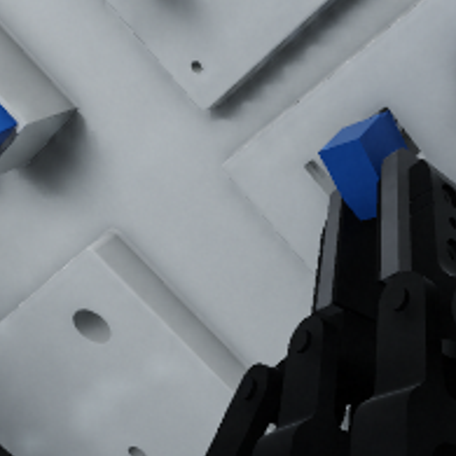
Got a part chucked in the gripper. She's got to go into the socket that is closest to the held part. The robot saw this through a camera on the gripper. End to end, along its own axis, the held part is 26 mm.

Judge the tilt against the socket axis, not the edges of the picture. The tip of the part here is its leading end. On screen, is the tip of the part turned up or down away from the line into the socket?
up
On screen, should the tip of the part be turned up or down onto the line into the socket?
down
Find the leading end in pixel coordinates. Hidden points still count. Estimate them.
[390, 140]
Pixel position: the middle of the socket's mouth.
[392, 140]
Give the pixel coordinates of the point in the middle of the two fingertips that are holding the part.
[391, 206]
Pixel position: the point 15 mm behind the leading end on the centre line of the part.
[372, 163]
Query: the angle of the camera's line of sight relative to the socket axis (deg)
24
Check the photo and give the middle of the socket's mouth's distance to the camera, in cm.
14.9 cm
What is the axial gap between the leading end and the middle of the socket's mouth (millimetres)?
0.9
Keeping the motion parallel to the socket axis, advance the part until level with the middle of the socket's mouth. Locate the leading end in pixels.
[390, 139]
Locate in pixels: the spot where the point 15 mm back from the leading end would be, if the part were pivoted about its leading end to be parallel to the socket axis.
[375, 158]
